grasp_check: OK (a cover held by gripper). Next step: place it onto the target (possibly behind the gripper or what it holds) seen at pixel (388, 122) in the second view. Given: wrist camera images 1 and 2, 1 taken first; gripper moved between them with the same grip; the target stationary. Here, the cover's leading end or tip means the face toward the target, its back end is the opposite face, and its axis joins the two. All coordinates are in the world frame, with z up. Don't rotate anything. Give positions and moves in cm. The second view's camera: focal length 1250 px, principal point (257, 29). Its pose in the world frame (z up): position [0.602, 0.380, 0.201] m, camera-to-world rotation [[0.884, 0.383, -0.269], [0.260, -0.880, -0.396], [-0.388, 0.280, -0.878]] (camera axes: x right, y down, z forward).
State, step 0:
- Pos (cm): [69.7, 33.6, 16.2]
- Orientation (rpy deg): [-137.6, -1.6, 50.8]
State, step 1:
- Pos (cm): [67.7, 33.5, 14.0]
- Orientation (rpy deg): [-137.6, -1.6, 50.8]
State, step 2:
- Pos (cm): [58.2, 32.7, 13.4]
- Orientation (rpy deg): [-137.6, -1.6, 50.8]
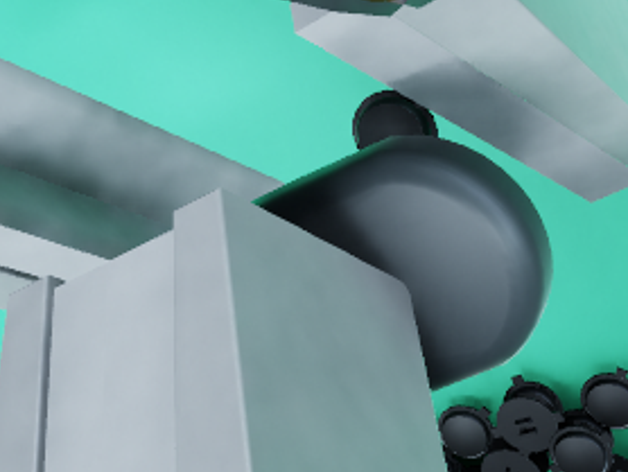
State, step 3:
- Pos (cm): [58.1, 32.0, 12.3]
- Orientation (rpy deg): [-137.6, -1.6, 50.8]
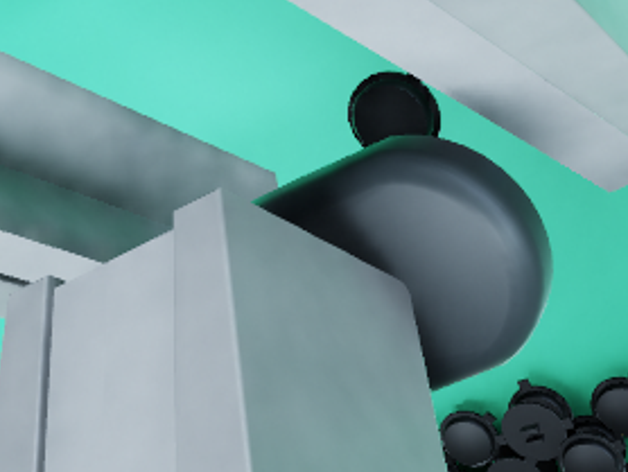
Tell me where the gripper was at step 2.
[58.2, 32.7, 13.4]
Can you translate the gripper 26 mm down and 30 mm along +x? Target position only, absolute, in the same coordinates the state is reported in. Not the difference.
[61.1, 32.0, 9.7]
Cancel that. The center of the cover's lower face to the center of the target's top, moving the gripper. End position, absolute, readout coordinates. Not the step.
[57.5, 32.0, 8.3]
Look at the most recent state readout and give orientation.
[-137.6, -1.6, 50.8]
